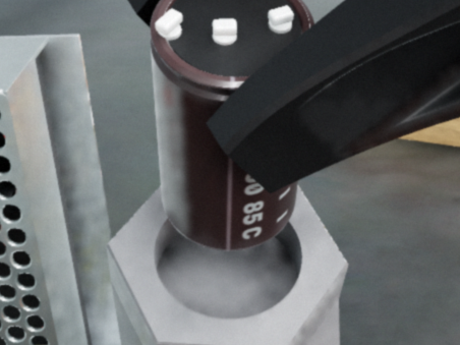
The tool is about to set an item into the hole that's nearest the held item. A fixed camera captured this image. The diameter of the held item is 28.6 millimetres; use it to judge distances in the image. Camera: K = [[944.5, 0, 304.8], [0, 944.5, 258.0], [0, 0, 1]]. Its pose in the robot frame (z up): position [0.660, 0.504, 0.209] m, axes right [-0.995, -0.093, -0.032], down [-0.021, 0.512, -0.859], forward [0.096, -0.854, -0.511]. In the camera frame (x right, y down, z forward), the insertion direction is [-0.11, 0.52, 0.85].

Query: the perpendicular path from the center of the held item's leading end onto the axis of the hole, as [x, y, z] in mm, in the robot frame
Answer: [-1.0, 3.6, -2.0]

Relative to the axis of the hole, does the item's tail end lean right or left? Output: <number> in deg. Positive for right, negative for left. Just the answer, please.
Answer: -1

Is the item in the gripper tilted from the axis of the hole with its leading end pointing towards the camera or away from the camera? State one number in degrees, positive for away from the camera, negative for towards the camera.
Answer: -1

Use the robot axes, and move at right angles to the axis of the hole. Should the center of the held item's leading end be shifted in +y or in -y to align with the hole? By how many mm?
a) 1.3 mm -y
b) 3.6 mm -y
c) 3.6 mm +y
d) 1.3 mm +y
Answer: c

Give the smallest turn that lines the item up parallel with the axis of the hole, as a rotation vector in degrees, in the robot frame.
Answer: [-1, -1, 0]

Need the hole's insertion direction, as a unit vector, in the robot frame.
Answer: [0.18, -0.44, -0.88]

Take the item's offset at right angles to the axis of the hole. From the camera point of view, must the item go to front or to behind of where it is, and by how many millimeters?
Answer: To front, 4.1 mm

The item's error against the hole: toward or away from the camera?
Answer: Away

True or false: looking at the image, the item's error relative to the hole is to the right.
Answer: False

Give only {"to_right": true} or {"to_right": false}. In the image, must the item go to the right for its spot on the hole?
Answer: {"to_right": true}

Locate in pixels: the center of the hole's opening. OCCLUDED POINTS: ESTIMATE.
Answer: [228, 253]

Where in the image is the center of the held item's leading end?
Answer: [229, 198]

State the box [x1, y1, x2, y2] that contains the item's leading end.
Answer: [162, 146, 294, 253]

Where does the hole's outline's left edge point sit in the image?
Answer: [154, 248]

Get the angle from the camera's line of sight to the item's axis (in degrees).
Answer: 36°

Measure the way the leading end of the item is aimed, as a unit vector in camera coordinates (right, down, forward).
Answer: [-0.08, 0.54, 0.84]

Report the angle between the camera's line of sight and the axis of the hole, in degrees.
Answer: 32°

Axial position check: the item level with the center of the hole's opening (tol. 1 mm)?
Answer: No

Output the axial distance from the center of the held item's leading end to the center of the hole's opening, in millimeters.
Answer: 15.8 mm

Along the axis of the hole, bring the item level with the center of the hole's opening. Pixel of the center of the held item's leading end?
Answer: [226, 238]

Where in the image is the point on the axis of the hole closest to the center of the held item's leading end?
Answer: [231, 214]
